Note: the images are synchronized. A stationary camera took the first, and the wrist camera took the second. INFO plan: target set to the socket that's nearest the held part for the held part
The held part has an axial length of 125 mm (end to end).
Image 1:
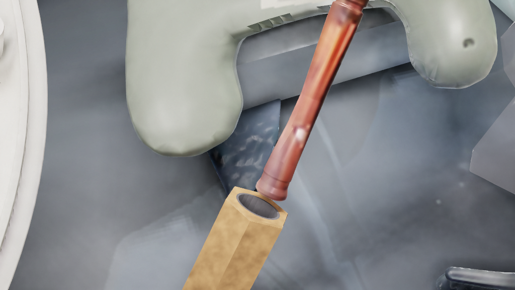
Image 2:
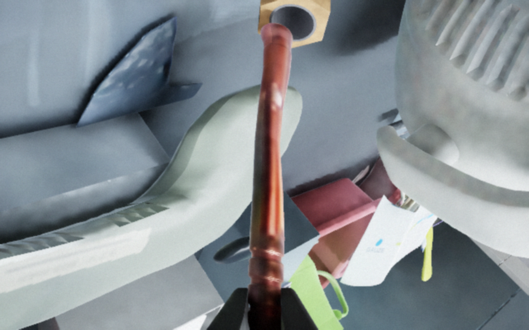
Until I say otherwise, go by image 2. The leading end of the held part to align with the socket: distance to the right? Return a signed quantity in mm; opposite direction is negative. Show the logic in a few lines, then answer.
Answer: Leading end at (276, 32), socket at (292, 23)
Gap along the axis ≈ 3.6 mm
Pushed straight in, it lands at (277, 23)
Its miss has a component of 15.1 px to the left
Scale that way ≈ 3.16 px/mm
Offset = 15.1 / 3.16 = 4.8 mm
Answer: +4.8
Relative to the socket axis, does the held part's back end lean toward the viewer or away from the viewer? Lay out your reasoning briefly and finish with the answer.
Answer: If it were straight, the held part would be seen about 48° from end-on
It's seen about 52° from end-on
Its back end leans 52 - 48 = 4° away from the viewer, so its leading end points toward the viewer
Answer: Away
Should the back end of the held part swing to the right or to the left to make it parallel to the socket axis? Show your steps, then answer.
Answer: Leading end at (276, 32)
50 mm back along its center line: (269, 182)
If it were straight, that would be at (264, 177)
The difference has a component of 5.5 px to the right
At about 3.73 px/mm, that's 5.5 / 3.73 = 1.5 mm
Its back end leans asin(1.5 / 50) = 2° that way, so its leading end points to the left
Answer: Left
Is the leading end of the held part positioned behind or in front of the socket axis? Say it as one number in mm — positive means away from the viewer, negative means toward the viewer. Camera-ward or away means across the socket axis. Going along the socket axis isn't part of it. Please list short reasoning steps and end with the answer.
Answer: Image 2: leading end at (276, 32), socket at (292, 23)
Image 1: leading end at (269, 195), socket at (258, 206)
Let g be the gap along the axis, d the offset away from image 2's camera, and s the offset to the right in image 2
s ≈ -4.8 mm
In image 2 it looks 2.7 mm out along the axis: 0.73 g + 0.69 d + 0.02 s = 2.7
In image 1 it looks 1.9 mm across the axis (right is positive): -0.89 d - 0.45 s = 1.9
Solving: g = 3.6 mm, d = 0.3 mm
Answer: +0.3
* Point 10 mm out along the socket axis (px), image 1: (270, 181)
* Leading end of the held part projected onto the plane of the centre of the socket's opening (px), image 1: (265, 203)
